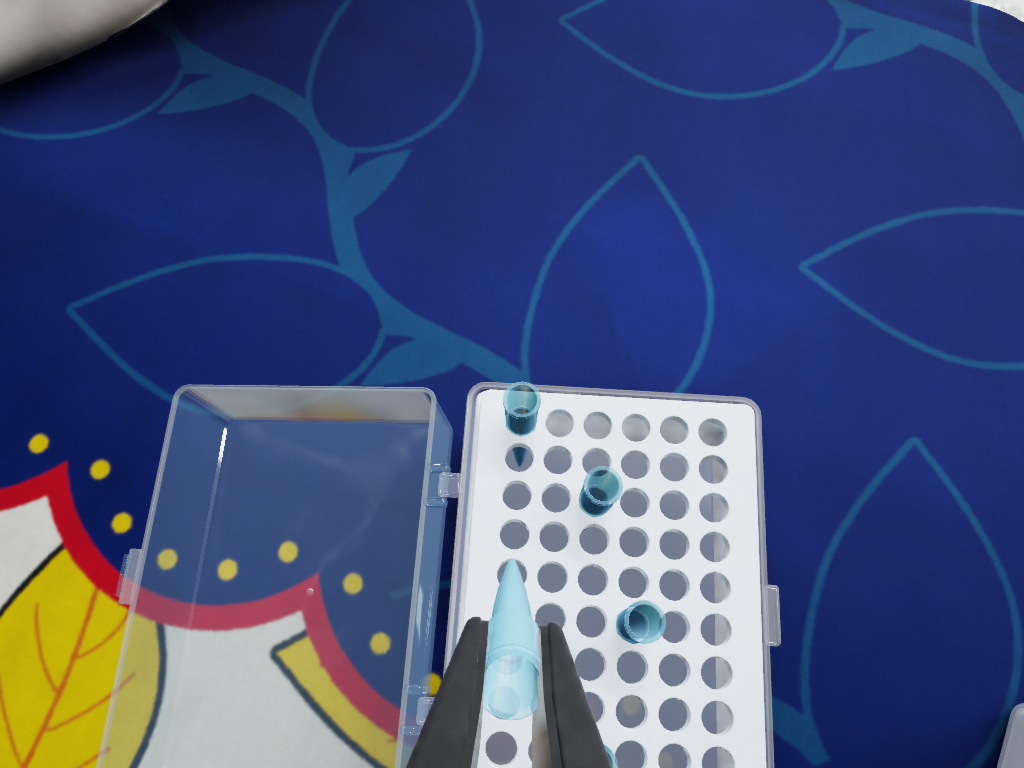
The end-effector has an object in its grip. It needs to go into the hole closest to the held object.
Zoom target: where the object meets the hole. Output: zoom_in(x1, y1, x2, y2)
zoom_in(460, 520, 580, 640)
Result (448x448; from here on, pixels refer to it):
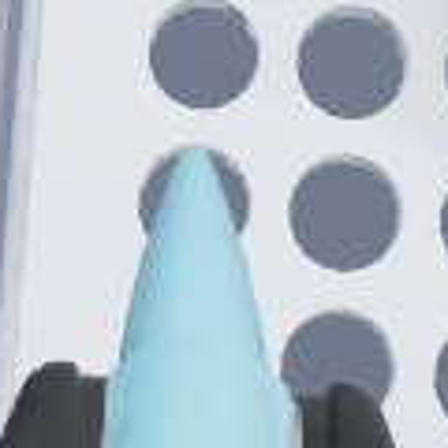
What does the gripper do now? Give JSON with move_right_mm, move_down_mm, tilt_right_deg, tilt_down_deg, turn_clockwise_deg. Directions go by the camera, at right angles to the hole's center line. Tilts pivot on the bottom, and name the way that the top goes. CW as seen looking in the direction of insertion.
{"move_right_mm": -0.2, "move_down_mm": 0.0, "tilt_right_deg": 0, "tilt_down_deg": -19, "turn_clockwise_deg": 0}
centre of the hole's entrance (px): (193, 204)
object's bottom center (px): (193, 154)
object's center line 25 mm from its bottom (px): (193, 266)
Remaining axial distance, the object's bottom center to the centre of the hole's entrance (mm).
Hard to tell when looking along the axis: probably 14 to 36 mm. A side view would settle it.
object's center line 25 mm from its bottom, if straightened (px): (190, 104)
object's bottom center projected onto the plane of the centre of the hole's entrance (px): (196, 203)
